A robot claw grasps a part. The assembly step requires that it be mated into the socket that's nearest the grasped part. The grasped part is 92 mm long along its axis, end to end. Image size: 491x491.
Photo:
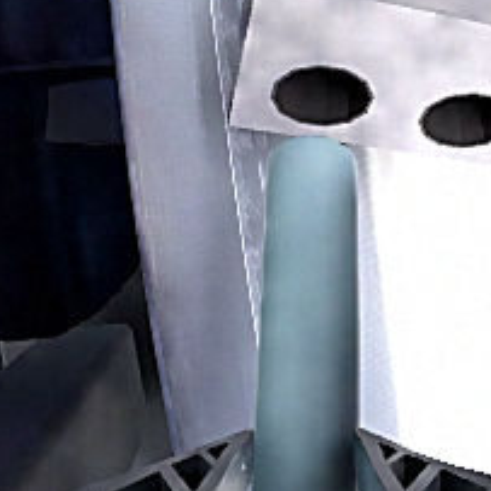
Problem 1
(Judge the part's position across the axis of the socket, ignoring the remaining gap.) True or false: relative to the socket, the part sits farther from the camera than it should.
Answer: True
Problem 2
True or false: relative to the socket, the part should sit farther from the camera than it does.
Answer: False
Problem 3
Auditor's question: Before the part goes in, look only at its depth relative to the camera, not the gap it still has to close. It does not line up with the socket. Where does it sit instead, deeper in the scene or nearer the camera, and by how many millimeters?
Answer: Deeper in the scene, 1.6 mm
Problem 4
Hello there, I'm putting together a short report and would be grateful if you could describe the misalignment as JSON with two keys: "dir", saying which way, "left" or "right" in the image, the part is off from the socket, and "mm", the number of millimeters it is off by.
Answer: {"dir": "left", "mm": 1.5}
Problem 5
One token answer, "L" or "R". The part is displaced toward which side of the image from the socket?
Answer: L
